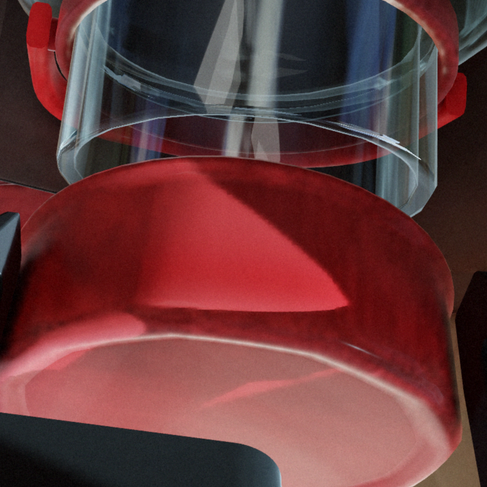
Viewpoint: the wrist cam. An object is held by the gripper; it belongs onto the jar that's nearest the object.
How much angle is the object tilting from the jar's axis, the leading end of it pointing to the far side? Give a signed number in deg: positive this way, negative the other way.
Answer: 21
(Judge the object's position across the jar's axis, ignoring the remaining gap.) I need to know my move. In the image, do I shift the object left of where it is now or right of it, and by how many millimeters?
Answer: Right of it, 1.5 mm
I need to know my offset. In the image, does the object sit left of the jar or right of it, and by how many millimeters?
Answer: Left of it, 1.5 mm
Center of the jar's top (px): (239, 191)
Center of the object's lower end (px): (225, 300)
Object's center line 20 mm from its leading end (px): (218, 371)
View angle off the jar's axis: 71°
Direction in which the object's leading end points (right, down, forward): [0.12, -0.79, 0.60]
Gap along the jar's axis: 0.0294 m
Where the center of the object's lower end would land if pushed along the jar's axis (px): (234, 191)
